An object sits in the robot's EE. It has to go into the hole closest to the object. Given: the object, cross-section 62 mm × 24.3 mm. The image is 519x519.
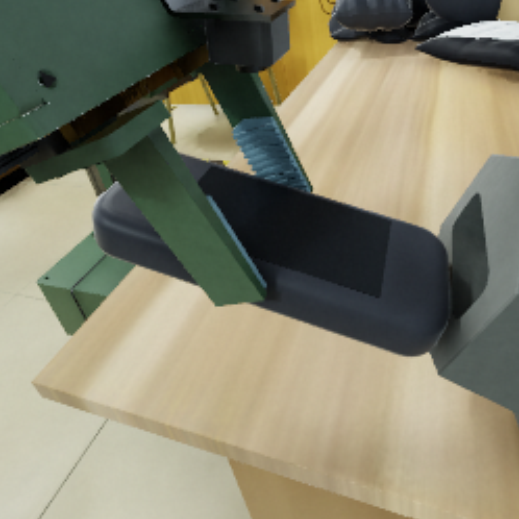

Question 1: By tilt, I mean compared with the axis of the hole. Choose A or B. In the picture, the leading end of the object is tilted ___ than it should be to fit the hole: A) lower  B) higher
B
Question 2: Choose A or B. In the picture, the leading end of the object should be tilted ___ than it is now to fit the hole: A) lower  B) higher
A
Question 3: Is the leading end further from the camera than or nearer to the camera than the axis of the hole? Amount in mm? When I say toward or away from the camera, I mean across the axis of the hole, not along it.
Can't tell exactly from this view: somewhere between 10.0 mm nearer and 1.0 mm further. I'd look again from closer, or from another side.
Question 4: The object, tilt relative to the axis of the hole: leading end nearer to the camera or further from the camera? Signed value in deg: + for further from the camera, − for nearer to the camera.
-5
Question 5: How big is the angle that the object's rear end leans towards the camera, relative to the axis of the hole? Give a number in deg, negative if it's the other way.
-5
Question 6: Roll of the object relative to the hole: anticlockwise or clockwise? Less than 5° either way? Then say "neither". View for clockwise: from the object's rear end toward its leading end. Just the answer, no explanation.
neither
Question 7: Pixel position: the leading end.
[444, 294]
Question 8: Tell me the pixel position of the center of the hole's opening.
[467, 249]
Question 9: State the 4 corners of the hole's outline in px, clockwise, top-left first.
[479, 187], [490, 284], [453, 326], [451, 225]
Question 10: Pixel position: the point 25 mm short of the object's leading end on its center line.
[389, 277]
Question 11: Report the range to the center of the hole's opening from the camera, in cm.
21.3 cm
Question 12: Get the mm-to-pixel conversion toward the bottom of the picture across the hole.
2.2
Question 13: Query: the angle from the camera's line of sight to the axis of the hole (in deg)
70
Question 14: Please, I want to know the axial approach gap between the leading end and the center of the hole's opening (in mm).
3.7
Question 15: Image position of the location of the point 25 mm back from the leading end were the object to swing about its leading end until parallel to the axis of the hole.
[393, 271]
